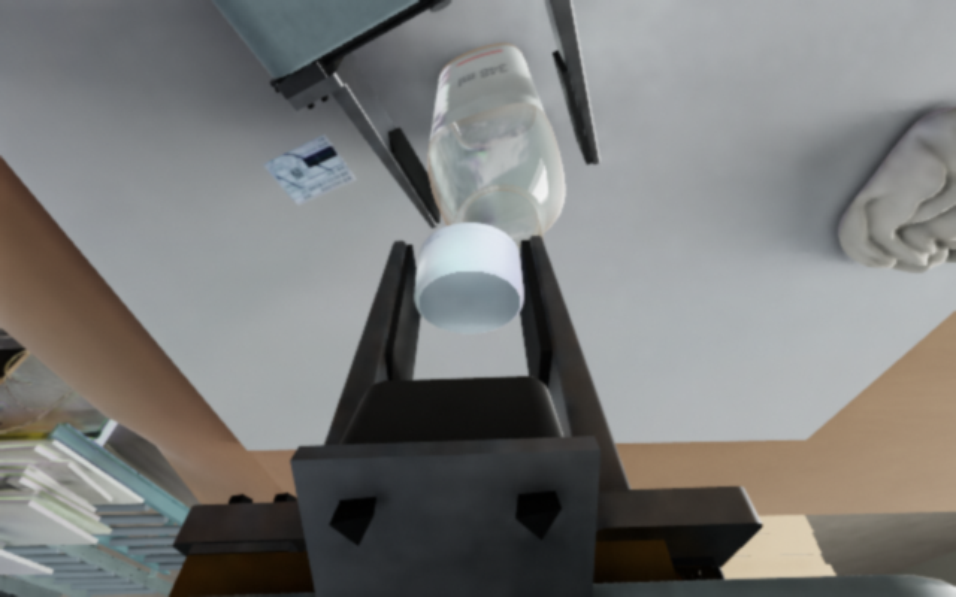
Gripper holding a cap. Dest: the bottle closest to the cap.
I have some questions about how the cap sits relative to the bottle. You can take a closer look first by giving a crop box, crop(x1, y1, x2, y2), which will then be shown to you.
crop(330, 110, 620, 400)
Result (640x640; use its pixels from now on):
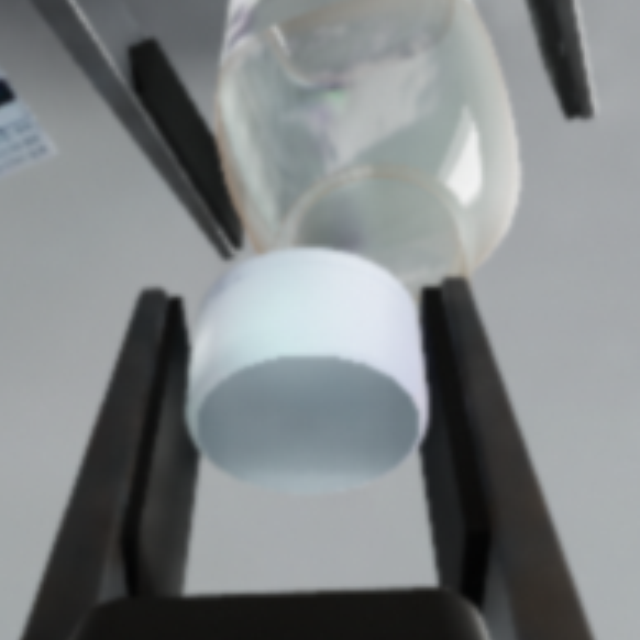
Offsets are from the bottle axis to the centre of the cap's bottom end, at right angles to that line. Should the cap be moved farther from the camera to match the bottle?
Yes
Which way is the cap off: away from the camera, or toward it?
toward
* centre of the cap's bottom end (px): (307, 333)
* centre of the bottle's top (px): (383, 321)
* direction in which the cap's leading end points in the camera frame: [-0.02, -0.78, 0.63]
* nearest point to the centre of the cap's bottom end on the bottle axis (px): (387, 356)
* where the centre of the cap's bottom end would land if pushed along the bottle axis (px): (306, 299)
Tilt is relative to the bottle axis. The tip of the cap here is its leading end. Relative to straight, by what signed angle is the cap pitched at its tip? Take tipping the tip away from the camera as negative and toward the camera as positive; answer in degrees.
+7°
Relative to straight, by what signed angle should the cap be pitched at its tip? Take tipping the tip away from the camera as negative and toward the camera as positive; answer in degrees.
-7°
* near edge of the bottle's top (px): (381, 243)
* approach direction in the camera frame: [-0.02, -0.70, 0.72]
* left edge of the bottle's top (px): (291, 327)
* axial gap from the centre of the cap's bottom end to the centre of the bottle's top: 9 mm
